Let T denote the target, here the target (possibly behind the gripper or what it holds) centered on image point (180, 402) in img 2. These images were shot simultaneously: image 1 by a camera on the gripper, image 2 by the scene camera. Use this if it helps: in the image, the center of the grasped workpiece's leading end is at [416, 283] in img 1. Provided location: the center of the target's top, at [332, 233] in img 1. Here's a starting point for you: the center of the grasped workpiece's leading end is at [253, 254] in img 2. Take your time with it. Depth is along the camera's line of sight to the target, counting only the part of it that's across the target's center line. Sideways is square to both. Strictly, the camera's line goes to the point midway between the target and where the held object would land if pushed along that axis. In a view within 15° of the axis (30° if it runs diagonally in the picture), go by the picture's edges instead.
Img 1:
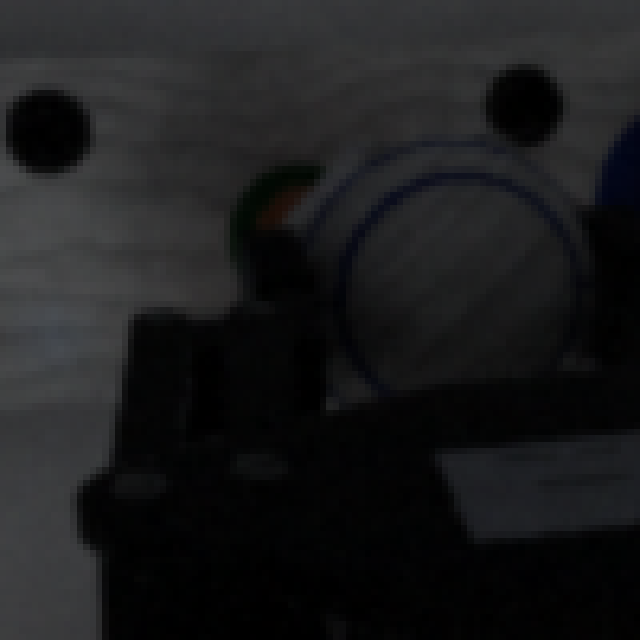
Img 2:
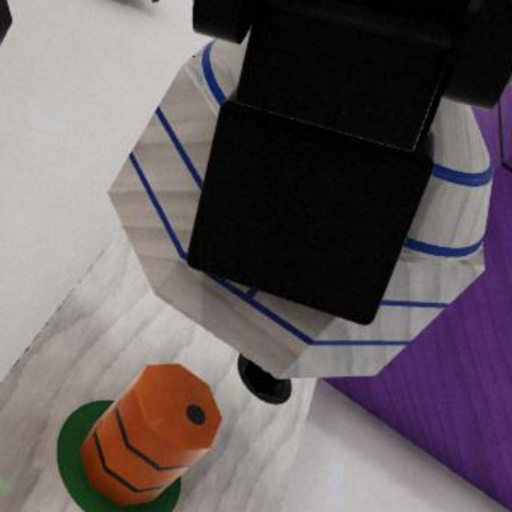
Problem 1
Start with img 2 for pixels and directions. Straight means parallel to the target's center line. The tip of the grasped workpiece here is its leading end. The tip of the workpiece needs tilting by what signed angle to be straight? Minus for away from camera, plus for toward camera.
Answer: -4°
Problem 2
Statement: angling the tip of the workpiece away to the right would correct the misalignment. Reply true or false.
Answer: false
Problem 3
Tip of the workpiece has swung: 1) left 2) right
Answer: 2
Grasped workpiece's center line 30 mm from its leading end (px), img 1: [469, 298]
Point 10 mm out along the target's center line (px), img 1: [348, 232]
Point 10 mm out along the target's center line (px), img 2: [213, 369]
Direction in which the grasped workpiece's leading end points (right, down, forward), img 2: [-0.46, 0.70, 0.54]
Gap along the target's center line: 33.0 mm
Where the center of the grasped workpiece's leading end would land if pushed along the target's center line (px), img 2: [135, 387]
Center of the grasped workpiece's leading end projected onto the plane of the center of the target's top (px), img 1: [353, 281]
